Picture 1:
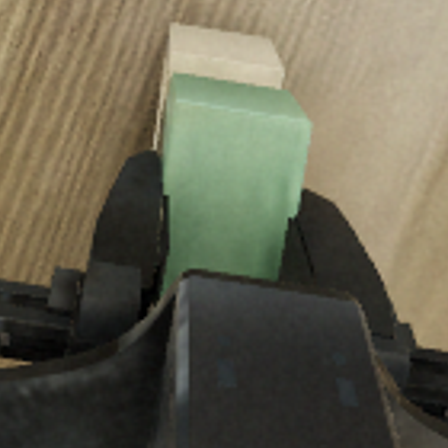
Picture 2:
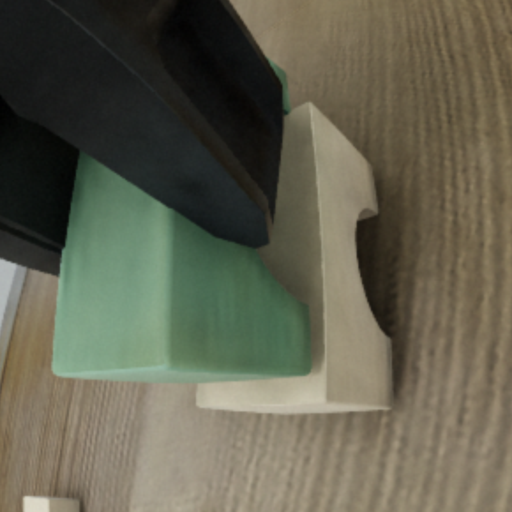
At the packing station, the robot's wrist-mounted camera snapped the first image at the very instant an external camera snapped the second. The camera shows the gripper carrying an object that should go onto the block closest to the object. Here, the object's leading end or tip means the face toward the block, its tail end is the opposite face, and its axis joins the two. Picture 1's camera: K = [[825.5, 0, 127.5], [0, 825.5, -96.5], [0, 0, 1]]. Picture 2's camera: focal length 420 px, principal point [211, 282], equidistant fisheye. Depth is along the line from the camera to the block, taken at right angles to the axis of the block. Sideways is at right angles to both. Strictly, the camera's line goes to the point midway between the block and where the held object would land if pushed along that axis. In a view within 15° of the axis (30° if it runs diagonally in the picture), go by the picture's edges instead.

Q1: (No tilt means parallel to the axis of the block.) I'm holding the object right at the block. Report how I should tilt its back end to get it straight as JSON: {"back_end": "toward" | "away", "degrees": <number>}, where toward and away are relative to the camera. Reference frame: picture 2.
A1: {"back_end": "away", "degrees": 2}

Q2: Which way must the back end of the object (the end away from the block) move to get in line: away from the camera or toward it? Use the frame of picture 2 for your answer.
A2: Away from the camera

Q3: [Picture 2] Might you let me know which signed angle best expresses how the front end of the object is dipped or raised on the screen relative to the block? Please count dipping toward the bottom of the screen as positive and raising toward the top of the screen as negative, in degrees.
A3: -4°

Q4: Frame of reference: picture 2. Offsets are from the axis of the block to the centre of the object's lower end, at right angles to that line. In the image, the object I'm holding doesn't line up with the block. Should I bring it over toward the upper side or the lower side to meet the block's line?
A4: lower

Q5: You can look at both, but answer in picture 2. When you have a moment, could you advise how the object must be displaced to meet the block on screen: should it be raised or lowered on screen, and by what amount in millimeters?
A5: Lowered, 2.4 mm

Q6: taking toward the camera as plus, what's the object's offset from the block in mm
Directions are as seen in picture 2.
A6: -3.5 mm

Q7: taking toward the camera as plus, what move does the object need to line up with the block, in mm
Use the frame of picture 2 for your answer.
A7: +3.5 mm
